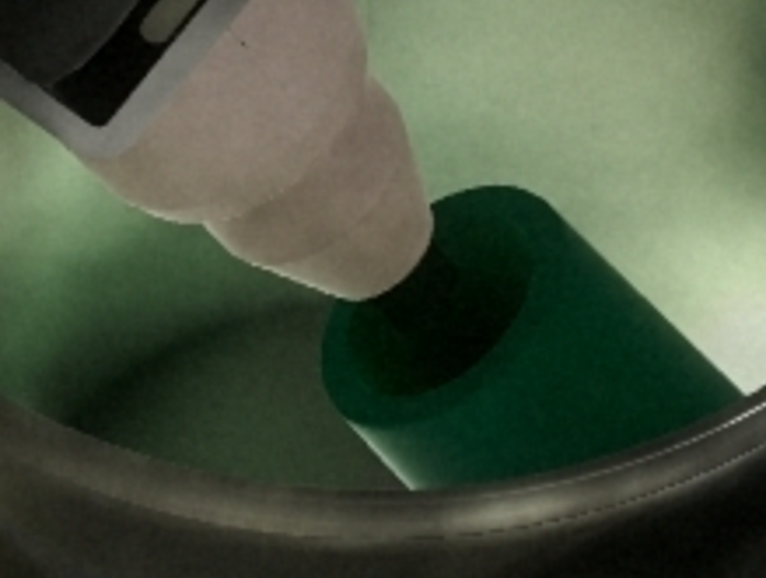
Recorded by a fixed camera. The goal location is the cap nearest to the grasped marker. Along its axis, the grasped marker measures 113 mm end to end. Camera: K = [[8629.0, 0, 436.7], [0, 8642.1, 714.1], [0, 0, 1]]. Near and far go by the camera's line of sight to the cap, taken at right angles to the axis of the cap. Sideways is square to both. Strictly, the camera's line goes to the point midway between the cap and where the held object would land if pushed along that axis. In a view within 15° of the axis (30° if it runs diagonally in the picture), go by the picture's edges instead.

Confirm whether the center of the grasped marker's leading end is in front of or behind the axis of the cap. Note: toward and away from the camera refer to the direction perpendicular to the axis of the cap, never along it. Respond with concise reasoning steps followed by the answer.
Leading end at (442, 306), cap at (439, 303)
Gap along the axis ≈ 4.0 mm
Pushed straight in, it lands at (482, 347)
Its miss has a component of 60.8 px toward the viewer
Scale that way ≈ 11.16 px/mm
Offset = 60.8 / 11.16 = 5.4 mm
Final answer: In front

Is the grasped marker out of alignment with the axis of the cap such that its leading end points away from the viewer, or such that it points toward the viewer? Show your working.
If it were straight, the grasped marker would be seen about 52° from end-on
It's seen about 50° from end-on
Its tail end leans 52 - 50 = 2° toward the viewer, so its leading end points away from the viewer
Final answer: Away
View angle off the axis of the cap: 52 deg
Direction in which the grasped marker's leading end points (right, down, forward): [0.53, 0.53, 0.66]
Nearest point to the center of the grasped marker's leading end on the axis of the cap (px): (399, 262)
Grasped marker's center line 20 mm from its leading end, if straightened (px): (233, 91)
